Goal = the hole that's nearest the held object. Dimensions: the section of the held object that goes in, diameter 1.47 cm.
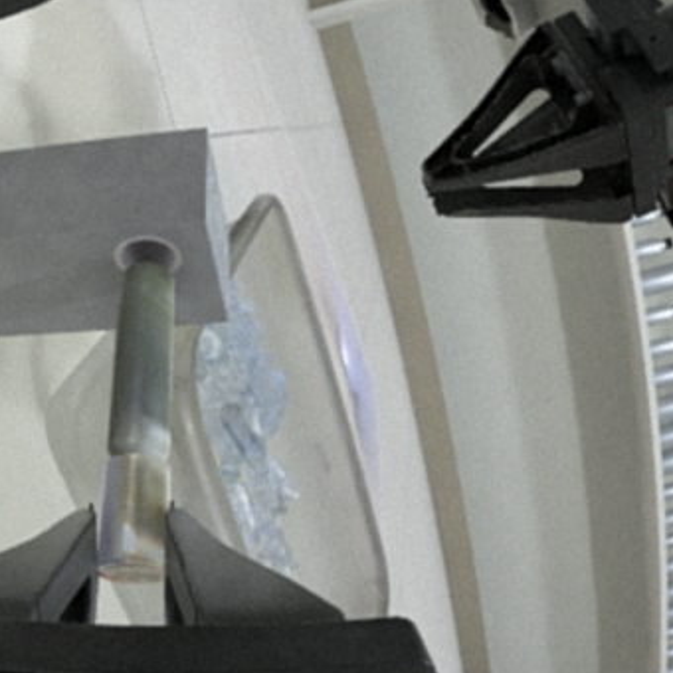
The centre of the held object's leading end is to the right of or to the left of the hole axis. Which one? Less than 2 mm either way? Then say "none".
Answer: none
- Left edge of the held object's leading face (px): x=120, y=275
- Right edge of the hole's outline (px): x=176, y=260
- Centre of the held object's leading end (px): x=147, y=277
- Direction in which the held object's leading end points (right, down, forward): [0.00, -0.75, 0.66]
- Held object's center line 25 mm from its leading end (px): x=143, y=354
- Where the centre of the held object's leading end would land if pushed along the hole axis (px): x=148, y=262
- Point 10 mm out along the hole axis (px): x=145, y=287
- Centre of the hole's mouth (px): x=147, y=257
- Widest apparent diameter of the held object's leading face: 53 px
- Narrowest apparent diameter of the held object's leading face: 33 px
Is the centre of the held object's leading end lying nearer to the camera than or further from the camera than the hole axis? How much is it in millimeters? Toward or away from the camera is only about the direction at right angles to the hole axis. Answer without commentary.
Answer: Further, 2 mm
